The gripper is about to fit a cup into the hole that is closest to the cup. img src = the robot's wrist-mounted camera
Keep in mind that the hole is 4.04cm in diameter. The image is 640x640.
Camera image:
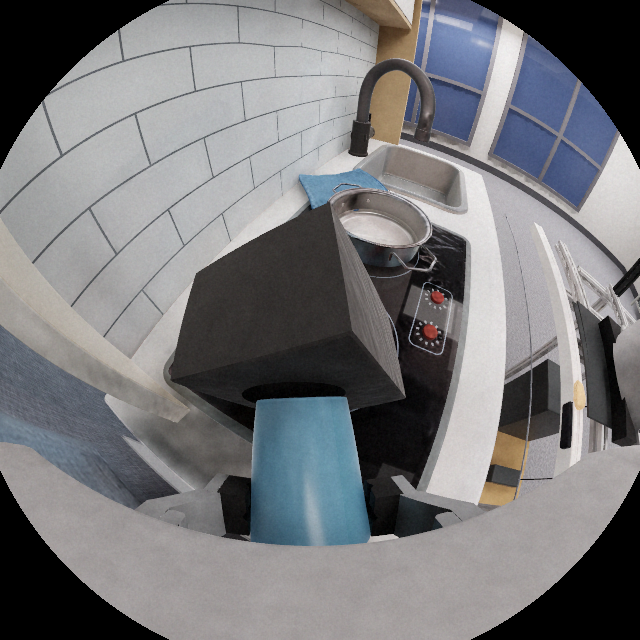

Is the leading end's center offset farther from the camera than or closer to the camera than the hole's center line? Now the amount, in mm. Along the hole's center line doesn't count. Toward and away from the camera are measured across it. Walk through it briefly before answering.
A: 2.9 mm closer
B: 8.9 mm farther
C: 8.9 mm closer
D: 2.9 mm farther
Leading end at (301, 400), hole at (293, 397)
Gap along the axis ≈ 3.4 mm
Pushed straight in, it lands at (301, 391)
Its miss has a component of 5.9 px closer to the camera
Scale that way ≈ 0.66 px/mm
Offset = 5.9 / 0.66 = 8.9 mm
Final answer: C

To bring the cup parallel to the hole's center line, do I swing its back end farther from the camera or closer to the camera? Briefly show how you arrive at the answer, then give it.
If it were straight, the cup would be seen about 77° from end-on
It's seen about 87° from end-on
Its back end leans 87 - 77 = 10° farther from the camera, so its leading end points closer to the camera
Final answer: Closer
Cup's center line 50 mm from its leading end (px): (310, 530)
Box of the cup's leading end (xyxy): [256, 396, 347, 402]
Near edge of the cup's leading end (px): (302, 397)
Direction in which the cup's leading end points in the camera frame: [-0.06, -0.93, 0.37]
